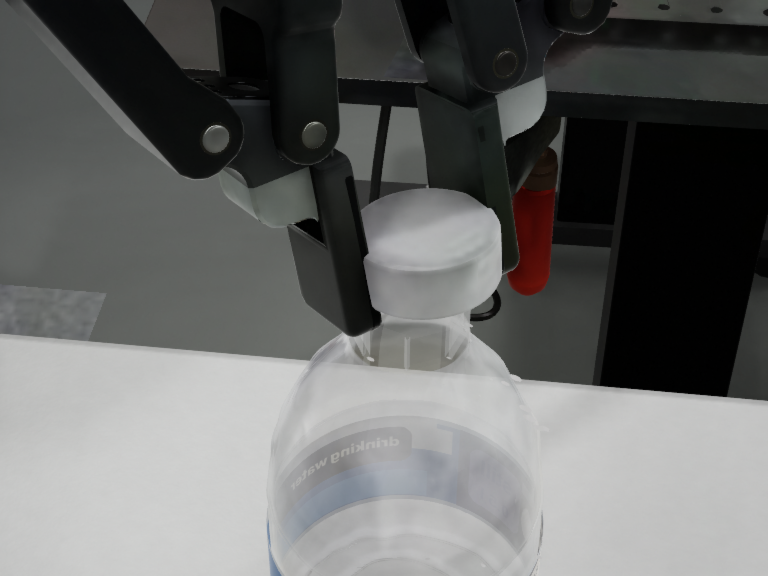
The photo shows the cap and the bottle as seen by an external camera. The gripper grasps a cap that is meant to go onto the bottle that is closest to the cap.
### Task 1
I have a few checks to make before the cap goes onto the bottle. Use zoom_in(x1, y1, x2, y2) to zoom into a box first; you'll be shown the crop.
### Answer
zoom_in(320, 130, 620, 430)
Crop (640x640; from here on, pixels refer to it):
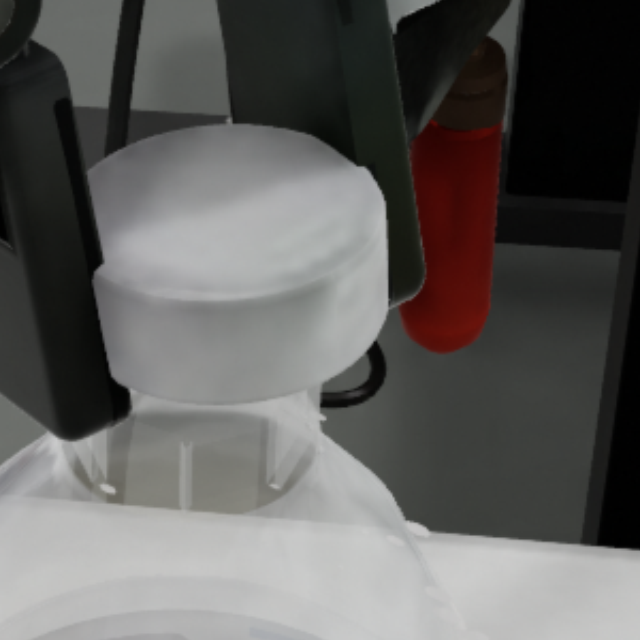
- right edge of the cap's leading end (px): (388, 308)
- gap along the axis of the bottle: 3.4 mm
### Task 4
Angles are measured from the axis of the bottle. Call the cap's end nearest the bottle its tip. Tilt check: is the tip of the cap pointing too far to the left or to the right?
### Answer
right
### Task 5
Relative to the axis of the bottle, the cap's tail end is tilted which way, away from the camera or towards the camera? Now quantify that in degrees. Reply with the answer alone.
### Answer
away, 5.5 deg
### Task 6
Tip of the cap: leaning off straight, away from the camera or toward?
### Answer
Toward
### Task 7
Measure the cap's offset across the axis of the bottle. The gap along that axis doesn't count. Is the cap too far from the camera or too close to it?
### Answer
Too far from the camera, by 2.6 mm.
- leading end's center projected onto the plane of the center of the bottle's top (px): (227, 341)
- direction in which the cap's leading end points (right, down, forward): [0.07, 0.81, 0.58]
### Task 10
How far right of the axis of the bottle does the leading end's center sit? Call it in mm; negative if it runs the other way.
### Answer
3.6
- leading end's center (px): (228, 314)
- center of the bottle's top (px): (188, 358)
